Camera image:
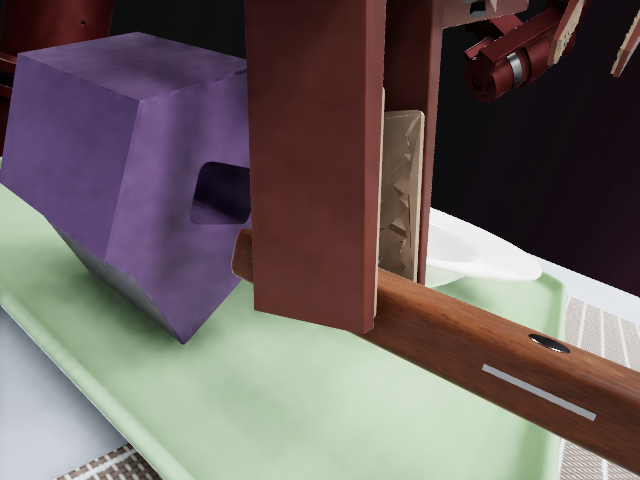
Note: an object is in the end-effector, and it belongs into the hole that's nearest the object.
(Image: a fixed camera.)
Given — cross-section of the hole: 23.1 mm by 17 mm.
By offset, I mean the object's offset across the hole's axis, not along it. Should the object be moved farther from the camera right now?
Yes
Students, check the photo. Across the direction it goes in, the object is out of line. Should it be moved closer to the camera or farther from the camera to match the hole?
Farther
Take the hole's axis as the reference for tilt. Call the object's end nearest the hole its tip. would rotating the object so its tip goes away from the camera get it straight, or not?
no
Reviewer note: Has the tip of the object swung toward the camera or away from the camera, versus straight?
The tip has swung 3° away from the camera.
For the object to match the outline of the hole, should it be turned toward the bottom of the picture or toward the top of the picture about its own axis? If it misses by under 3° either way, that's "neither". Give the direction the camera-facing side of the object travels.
neither
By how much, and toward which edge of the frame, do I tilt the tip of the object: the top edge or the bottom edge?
4° toward the top edge
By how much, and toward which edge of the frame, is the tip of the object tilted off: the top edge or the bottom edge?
4° toward the bottom edge
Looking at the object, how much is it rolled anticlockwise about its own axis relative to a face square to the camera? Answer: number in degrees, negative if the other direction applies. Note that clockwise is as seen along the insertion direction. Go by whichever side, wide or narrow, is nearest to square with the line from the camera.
18
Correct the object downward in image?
No
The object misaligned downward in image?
Yes
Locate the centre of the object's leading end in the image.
x=251, y=247
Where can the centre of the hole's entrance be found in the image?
x=227, y=195
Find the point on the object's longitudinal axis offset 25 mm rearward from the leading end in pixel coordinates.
x=338, y=287
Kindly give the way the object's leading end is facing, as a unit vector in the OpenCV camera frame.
[-0.80, -0.32, 0.50]
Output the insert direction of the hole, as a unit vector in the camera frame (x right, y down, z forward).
[-0.80, -0.39, 0.46]
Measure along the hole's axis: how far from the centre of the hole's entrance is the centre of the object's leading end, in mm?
19.3 mm
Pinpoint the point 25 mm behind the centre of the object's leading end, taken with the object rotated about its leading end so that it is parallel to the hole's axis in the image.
x=337, y=295
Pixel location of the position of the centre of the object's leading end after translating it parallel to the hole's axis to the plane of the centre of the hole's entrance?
x=197, y=217
